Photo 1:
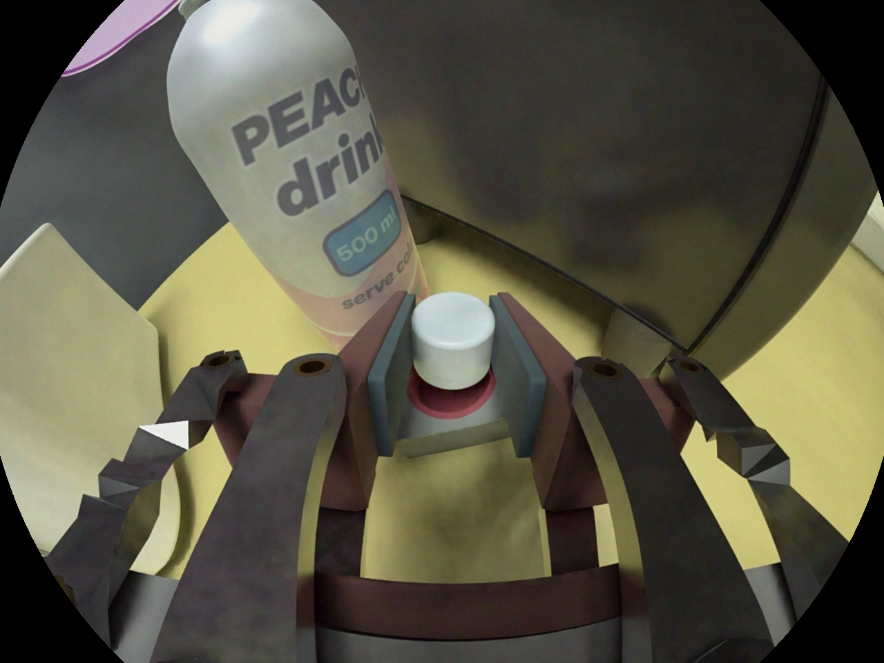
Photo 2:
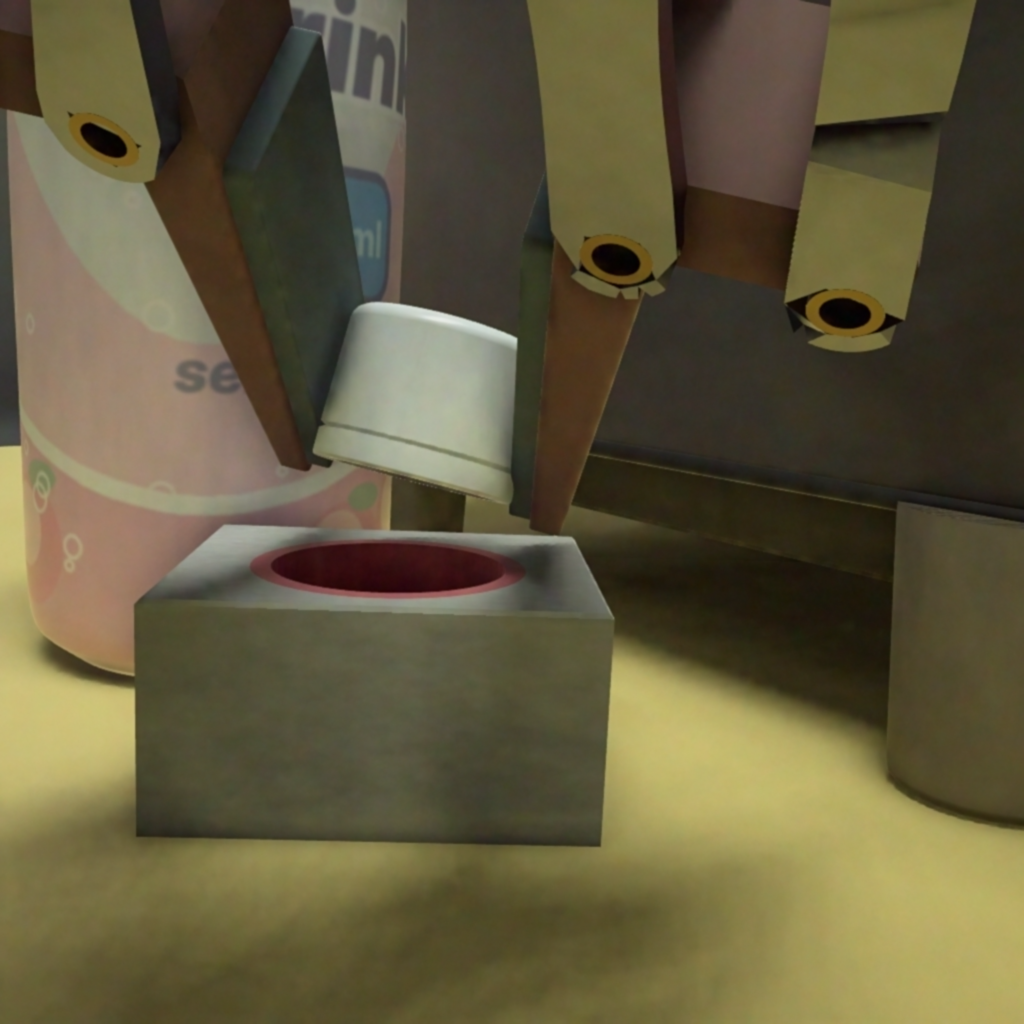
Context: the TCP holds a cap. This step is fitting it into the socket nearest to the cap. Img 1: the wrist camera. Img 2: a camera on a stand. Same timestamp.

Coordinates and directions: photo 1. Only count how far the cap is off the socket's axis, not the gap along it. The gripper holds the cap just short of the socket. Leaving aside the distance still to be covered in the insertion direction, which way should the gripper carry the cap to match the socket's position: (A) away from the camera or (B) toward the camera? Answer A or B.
A

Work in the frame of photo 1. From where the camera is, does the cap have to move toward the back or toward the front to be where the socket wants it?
back

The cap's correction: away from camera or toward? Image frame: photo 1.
Away from the camera.

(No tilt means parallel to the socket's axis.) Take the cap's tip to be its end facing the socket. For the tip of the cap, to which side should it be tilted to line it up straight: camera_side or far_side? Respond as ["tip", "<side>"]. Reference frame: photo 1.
["tip", "far_side"]

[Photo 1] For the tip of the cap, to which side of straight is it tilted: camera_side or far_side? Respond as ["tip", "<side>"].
["tip", "camera_side"]

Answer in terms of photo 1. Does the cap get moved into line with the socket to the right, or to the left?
left

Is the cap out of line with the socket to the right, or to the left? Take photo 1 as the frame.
right

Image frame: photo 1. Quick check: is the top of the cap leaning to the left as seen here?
No.
